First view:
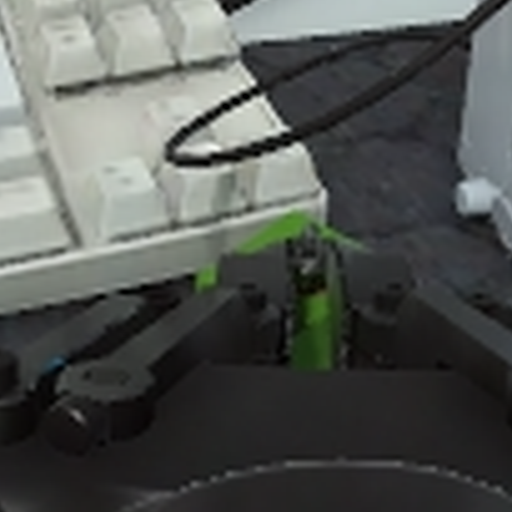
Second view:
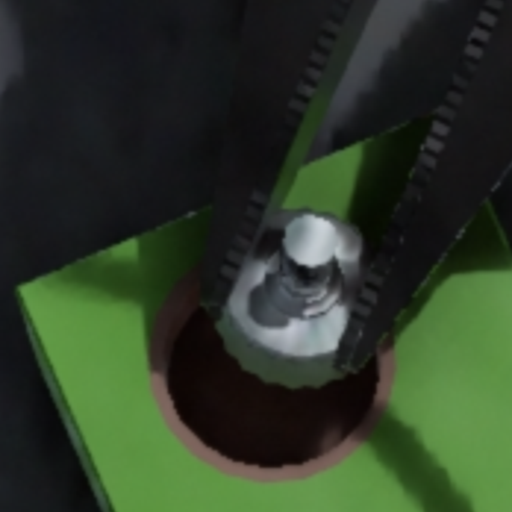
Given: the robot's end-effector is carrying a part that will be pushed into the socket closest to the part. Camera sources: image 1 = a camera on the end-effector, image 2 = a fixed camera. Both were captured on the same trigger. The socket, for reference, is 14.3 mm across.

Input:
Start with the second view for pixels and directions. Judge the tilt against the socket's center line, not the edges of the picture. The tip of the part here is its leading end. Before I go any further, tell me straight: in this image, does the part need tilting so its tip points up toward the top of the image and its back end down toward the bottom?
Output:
Yes

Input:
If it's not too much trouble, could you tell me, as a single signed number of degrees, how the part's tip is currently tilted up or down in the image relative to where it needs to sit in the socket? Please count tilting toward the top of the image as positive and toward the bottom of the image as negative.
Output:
-9.8°

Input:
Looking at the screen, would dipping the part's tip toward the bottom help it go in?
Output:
No

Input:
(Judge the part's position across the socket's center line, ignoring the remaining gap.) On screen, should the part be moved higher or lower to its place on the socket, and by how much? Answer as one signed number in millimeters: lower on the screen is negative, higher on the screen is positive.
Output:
-2.5 mm

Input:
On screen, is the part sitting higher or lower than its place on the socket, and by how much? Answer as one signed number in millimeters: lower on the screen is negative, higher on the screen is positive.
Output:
+2.5 mm

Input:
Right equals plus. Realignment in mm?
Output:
-1.6 mm

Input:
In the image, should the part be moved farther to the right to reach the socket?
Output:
No

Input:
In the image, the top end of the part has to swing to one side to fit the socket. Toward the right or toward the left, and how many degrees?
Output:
Toward the left, 4.1°

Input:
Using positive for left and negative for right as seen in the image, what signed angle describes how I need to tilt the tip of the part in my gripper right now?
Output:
-4.1°

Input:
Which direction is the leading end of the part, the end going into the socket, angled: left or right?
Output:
left
